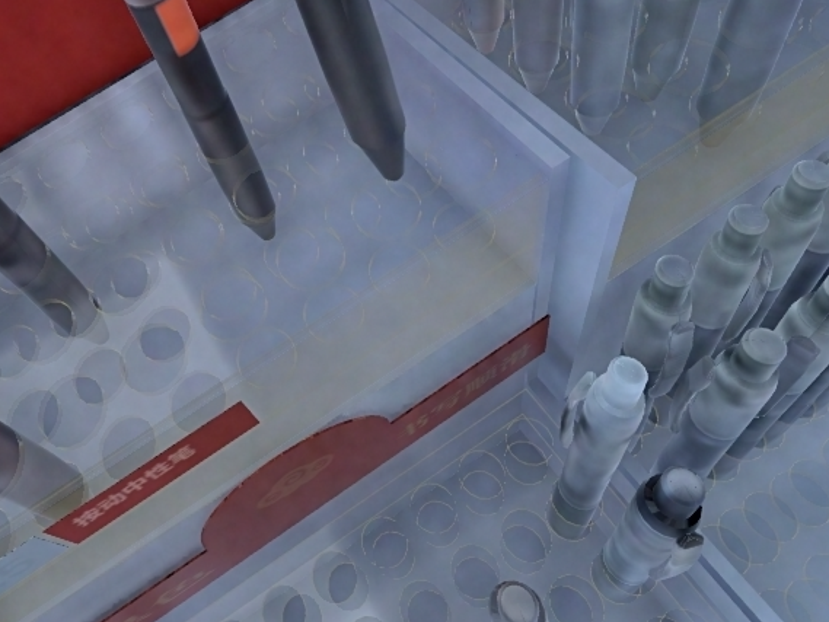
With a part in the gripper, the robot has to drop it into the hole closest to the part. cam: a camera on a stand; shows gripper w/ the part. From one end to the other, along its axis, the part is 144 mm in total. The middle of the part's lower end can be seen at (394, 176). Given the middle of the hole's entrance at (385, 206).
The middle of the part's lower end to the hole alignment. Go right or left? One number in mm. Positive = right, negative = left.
-2.6
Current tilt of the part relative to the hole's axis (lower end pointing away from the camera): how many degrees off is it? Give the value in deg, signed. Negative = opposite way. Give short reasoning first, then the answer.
If it were straight, the part would be seen about 31° from end-on
It's seen about 43° from end-on
Its top leans 43 - 31 = 12° away from the camera, so its lower end points towards the camera
Final answer: -12
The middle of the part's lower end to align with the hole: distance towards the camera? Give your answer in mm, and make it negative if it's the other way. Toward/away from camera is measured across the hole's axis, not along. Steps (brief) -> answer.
Lower end at (394, 176), hole at (385, 206)
Gap along the axis ≈ 2.1 mm
Pushed straight in, it lands at (395, 182)
Its miss has a component of 22.3 px away from the camera
Scale that way ≈ 4.64 px/mm
Offset = 22.3 / 4.64 = 4.8 mm
Final answer: +4.8
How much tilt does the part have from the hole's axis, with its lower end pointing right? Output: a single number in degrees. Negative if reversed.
+7
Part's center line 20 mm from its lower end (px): (368, 101)
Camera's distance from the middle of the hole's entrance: 14.2 cm
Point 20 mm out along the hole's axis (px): (374, 149)
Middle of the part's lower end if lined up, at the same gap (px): (384, 200)
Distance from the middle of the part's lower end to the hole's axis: 5.5 mm
